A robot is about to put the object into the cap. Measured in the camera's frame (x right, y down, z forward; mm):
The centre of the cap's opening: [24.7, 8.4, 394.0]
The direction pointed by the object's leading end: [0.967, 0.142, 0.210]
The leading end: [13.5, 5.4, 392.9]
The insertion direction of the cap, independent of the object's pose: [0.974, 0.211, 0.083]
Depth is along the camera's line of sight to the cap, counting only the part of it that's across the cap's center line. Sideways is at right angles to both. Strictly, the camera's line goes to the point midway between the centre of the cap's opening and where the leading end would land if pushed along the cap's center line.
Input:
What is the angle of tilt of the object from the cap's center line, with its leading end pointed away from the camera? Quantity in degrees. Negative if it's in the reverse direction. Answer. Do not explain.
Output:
7
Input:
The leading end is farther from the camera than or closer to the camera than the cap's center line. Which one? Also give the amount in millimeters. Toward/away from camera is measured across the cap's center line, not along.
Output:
Closer, 0.1 mm
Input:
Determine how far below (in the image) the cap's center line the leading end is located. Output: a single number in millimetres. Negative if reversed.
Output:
-0.6
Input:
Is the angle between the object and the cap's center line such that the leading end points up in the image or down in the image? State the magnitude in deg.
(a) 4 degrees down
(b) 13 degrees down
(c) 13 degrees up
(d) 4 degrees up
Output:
d
